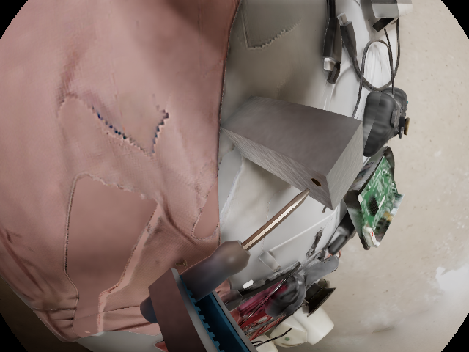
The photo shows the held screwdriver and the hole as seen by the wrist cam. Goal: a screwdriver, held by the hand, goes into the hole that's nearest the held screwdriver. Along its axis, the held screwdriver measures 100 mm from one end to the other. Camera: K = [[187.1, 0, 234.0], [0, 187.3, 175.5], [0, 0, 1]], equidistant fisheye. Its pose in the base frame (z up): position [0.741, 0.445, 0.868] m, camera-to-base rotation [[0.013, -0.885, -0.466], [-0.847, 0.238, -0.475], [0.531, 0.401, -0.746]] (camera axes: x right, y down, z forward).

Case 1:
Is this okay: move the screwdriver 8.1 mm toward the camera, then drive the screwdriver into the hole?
Not yet. Tilt the screwdriver's back end 8° right, pivoting on its leading end. Then make that move, and push it straight in.
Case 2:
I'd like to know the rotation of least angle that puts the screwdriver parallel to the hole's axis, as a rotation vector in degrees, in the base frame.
[6, 5, 3]
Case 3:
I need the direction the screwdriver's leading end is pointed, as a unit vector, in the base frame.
[0.58, -0.80, 0.13]
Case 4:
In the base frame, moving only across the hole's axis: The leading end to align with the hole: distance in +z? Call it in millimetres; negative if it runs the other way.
4.2
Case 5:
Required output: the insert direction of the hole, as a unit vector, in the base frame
[0.63, -0.78, 0.00]
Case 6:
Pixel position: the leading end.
(309, 189)
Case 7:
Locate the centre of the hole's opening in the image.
(316, 182)
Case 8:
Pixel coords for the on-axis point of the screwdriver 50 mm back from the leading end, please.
(219, 266)
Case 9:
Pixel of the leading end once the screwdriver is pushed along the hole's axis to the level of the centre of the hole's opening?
(311, 186)
